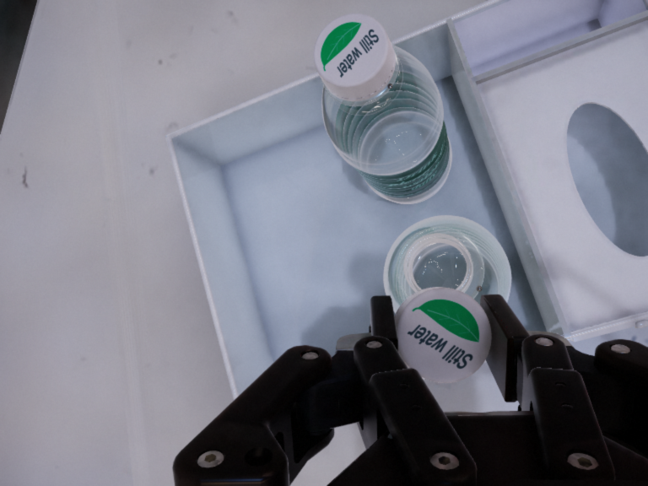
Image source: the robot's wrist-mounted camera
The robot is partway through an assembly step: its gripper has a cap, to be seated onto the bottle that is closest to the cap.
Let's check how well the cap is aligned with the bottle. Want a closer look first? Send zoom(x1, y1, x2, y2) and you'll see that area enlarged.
zoom(280, 156, 610, 486)
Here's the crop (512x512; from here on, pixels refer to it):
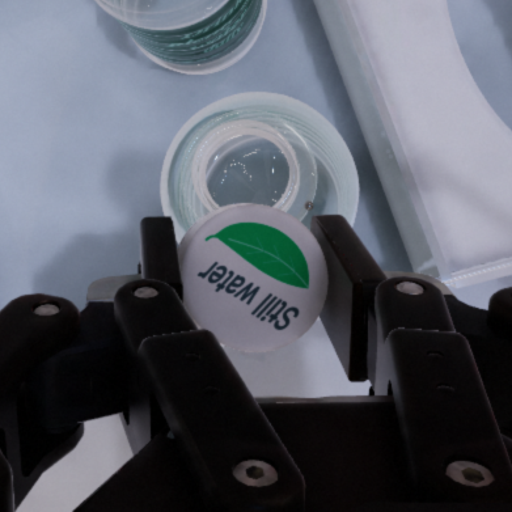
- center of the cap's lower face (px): [243, 274]
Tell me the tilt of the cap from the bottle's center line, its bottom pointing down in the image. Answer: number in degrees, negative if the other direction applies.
-1
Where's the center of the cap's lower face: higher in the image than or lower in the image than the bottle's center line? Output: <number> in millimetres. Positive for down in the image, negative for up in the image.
24.5
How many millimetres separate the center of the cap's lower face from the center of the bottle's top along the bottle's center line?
Unclear from nearly end-on: roughly 0 to 12 mm. A look from the side would help.
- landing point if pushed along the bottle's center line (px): [245, 273]
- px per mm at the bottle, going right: 4.2
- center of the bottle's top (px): [243, 171]
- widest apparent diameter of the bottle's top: 108 px
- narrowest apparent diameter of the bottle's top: 105 px
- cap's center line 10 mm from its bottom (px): [250, 276]
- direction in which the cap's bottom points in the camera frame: [0.04, 0.11, 0.99]
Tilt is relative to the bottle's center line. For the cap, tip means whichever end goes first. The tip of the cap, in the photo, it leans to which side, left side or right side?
left
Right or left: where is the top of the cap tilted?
right
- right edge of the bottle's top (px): [298, 170]
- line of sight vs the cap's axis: 9°
